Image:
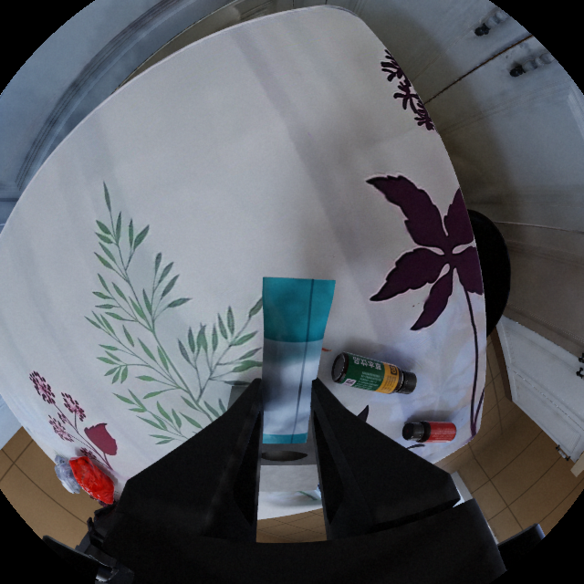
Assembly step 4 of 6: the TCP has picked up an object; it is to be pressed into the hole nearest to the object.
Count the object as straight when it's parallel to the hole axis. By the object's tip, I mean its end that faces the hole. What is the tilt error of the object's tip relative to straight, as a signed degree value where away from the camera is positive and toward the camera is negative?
+4.9°
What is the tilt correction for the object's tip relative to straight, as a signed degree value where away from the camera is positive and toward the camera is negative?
-4.9°
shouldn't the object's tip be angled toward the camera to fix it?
yes
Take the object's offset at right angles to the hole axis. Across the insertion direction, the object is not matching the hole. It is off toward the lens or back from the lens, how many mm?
Toward the lens, 2.9 mm.
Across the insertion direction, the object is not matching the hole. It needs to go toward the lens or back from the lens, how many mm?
Back from the lens, 2.9 mm.
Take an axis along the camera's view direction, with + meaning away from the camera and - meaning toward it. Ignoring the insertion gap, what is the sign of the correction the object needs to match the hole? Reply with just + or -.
+
